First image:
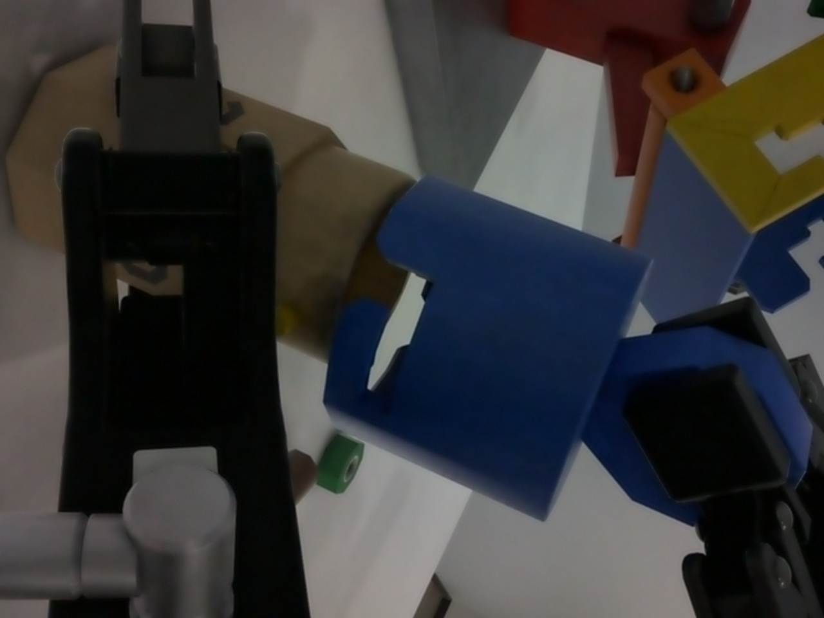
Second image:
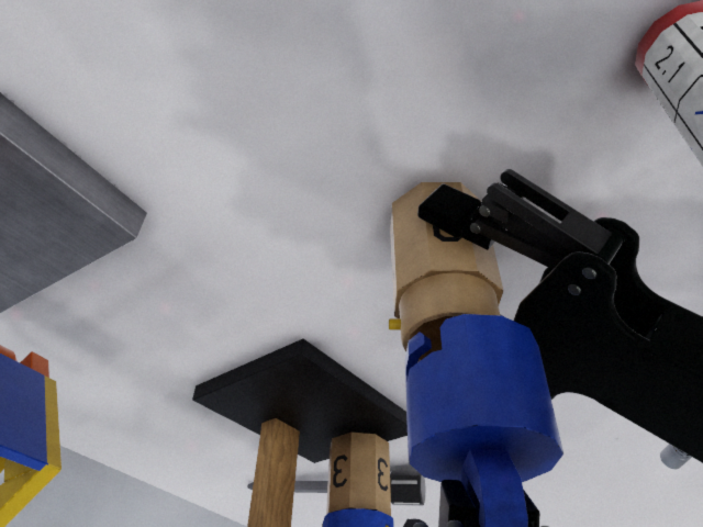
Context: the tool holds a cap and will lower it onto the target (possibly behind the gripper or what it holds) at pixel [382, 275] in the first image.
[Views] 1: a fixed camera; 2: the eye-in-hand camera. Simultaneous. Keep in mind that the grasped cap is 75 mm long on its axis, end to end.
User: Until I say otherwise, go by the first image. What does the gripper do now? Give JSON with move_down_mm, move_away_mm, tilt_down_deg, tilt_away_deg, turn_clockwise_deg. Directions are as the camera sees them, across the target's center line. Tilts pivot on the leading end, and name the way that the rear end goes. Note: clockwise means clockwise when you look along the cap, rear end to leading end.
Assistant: {"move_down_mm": -4.0, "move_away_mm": 4.9, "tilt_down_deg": 1, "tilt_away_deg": -1, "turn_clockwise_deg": 0}
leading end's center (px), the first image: (388, 301)
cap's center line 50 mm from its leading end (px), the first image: (650, 409)
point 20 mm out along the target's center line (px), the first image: (478, 315)
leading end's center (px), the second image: (470, 352)
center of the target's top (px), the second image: (452, 342)
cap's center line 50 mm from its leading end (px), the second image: (487, 487)
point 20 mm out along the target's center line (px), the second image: (457, 388)
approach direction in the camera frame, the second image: [0.02, -0.74, 0.67]
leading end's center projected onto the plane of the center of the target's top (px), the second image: (468, 342)
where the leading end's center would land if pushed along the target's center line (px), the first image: (366, 291)
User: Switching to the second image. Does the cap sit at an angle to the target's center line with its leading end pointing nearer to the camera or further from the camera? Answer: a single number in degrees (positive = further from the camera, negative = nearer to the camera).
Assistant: 0
